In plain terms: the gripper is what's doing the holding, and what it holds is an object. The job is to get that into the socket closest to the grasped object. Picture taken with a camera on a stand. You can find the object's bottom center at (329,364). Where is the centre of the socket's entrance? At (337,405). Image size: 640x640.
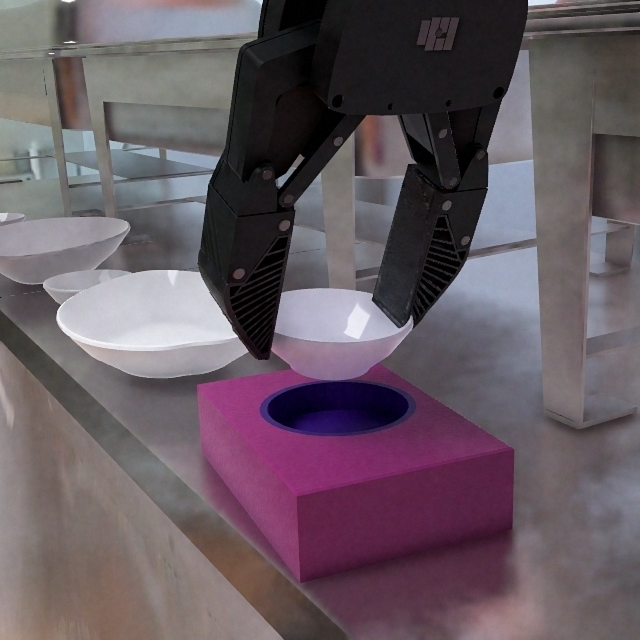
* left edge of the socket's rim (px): (267,407)
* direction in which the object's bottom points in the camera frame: [-0.03, 0.94, 0.34]
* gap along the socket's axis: 19.2 mm
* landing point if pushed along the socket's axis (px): (331,404)
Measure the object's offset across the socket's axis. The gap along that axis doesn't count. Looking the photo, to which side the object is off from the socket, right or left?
Left
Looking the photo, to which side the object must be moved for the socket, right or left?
Right
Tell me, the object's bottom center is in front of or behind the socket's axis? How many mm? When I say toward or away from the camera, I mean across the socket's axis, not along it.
1.2 mm behind
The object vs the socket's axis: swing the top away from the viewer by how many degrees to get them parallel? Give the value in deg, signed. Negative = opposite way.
4
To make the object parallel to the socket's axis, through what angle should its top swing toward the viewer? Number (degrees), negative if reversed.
-4
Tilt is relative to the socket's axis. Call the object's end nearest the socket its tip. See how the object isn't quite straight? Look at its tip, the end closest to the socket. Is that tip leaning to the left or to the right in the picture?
Left
